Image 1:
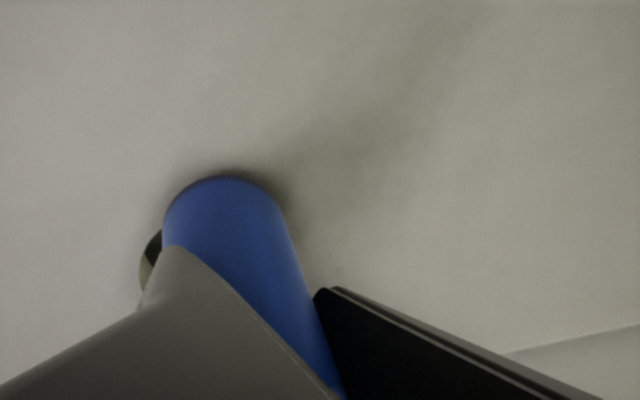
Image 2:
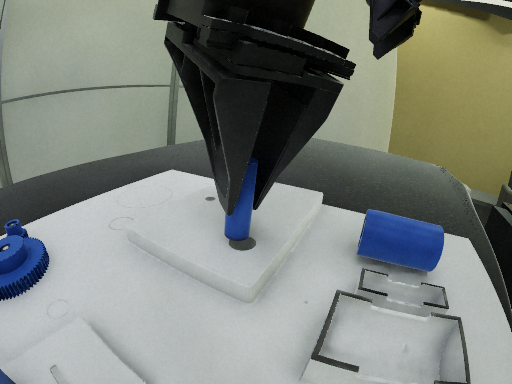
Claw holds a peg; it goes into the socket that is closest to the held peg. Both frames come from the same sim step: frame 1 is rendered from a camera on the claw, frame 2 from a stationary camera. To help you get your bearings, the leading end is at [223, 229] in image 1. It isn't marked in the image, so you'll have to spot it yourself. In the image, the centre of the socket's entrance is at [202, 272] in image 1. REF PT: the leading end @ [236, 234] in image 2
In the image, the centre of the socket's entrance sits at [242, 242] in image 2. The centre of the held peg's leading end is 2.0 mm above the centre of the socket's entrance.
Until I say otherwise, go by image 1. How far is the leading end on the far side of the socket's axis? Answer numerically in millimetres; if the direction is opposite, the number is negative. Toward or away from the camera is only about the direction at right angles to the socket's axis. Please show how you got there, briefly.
Image 1: leading end at [223, 229], socket at [202, 272]
Image 2: leading end at [236, 234], socket at [242, 242]
Let g be the gap along the axis, d the offset away from image 1's camera, and s the offset to the right in image 1
s ≈ 3.8 mm
In image 1 it looks -5.2 mm out along the axis: 0.41 g + 0.91 d - 0.04 s = -5.2
In image 2 it looks 5.2 mm out along the axis: 0.83 g - 0.28 d + 0.48 s = 5.2
Solving: g = 1.9 mm, d = -6.4 mm
Answer: -6.4
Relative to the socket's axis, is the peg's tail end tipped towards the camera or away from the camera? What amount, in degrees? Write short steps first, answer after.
If it were straight, the peg would be seen about 21° from end-on
It's seen about 26° from end-on
Its tail end leans 26 - 21 = 5° away from the camera, so its leading end points towards the camera
Answer: 5° away
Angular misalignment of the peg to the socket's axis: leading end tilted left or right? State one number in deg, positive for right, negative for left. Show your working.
Leading end at [223, 229]
10 mm back along its center line: [229, 264]
If it were straight, that would be at [230, 258]
The difference has a component of 2.2 px left
At about 8.31 px/mm, that's 2.2 / 8.31 = 0.3 mm
Its tail end leans asin(0.3 / 10) = 2° that way, so its leading end points right
Answer: 2
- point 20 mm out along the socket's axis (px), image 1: [212, 344]
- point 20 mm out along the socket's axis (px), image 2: [243, 213]
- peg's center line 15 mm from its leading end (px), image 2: [238, 213]
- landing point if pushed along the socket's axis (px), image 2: [236, 236]
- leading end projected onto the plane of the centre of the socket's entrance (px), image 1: [222, 224]
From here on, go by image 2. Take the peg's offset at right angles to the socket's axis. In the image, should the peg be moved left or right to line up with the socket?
Right
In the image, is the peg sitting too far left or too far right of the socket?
Left
